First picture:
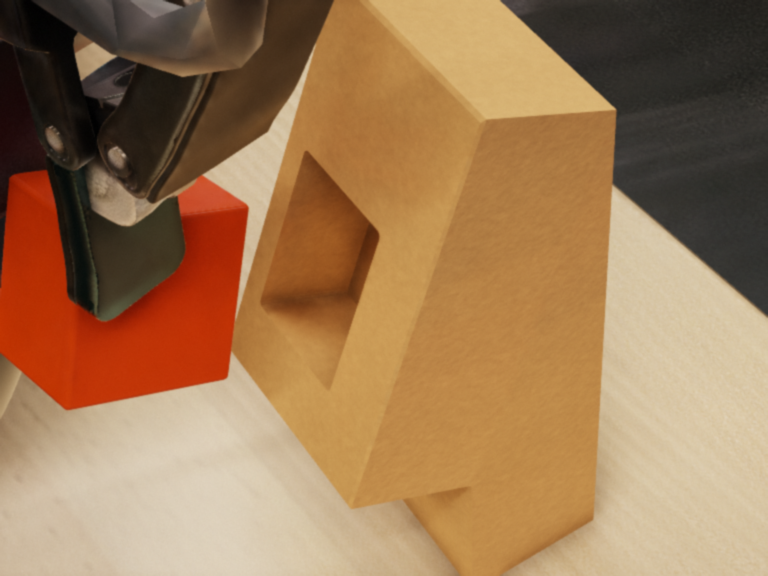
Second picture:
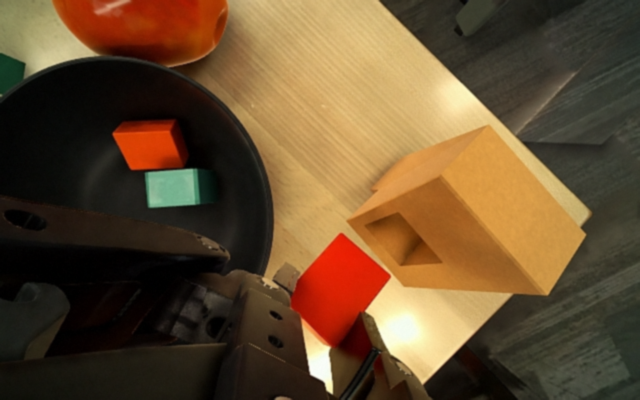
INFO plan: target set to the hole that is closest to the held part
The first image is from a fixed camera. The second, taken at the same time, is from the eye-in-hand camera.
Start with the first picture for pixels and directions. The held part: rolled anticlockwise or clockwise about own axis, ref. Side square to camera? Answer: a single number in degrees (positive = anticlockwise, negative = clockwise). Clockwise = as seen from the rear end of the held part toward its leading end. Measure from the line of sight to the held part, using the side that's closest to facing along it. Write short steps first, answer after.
Across its leading end, its midline runs from (191, 351) to (211, 178)
Square to the camera, that would run from (216, 359) to (186, 172)
So it's rolled about 28° clockwise
=> -28
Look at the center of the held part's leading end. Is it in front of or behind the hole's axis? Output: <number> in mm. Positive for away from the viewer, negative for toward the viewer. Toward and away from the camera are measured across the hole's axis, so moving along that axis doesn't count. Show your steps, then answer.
The first picture: leading end at (201, 266), hole at (317, 271)
The second picture: leading end at (357, 261), hole at (399, 242)
Let g be the gap along the axis, d the offset away from the first picture's camera, and s the offset downward in the first picture
s ≈ -3.5 mm
In the first picture it looks 22.2 mm out along the axis: 0.84 g + 0.54 d = 22.2
In the second picture it looks -7.6 mm across the axis (right is positive): -0.92 d + 0.39 s = -7.6
Solving: g = 22.1 mm, d = 6.8 mm
=> +6.8
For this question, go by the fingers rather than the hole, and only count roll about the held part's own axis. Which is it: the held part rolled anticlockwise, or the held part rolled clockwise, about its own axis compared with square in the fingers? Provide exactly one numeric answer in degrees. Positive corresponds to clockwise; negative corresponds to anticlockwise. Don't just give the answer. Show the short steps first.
Across its leading end, its midline runs from (191, 351) to (211, 178)
Square in the fingers, that would run from (184, 345) to (218, 183)
So it's rolled about 7° anticlockwise
=> -7
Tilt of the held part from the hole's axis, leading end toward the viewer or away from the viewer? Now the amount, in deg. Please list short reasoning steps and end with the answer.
If it were straight, the held part would be seen about 61° from end-on
It's seen about 58° from end-on
Its rear end leans 61 - 58 = 3° toward the viewer, so its leading end points away from the viewer
=> away, 3 deg
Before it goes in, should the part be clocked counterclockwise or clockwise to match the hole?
clockwise
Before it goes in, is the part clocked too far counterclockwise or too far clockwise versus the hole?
counterclockwise
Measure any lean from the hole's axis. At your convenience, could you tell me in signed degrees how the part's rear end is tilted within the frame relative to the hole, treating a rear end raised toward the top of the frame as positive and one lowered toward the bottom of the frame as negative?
-2°
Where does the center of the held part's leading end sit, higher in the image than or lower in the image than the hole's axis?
higher
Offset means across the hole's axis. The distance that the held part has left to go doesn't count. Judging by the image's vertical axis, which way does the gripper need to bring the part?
Down
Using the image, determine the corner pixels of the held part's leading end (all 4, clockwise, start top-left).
(172, 153), (252, 204), (229, 380), (154, 322)
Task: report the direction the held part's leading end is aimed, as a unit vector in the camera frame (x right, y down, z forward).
[0.78, -0.14, 0.60]
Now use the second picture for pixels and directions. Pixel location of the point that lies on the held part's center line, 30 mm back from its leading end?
(314, 312)
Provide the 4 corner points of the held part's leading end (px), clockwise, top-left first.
(341, 231), (392, 275), (370, 287), (330, 251)
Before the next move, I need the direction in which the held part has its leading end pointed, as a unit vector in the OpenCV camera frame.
[0.66, -0.67, 0.35]
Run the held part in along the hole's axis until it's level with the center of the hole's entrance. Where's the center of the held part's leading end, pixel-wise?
(387, 230)
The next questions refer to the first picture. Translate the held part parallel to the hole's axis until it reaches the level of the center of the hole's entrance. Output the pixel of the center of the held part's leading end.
(297, 255)
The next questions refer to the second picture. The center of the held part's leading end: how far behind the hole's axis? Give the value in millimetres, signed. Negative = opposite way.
-0.4
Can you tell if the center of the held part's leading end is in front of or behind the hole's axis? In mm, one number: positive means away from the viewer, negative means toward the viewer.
-0.4
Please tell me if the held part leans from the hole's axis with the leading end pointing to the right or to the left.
left
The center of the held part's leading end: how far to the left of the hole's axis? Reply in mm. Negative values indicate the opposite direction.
+7.6
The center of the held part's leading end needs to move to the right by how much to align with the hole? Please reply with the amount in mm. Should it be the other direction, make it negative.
+7.6
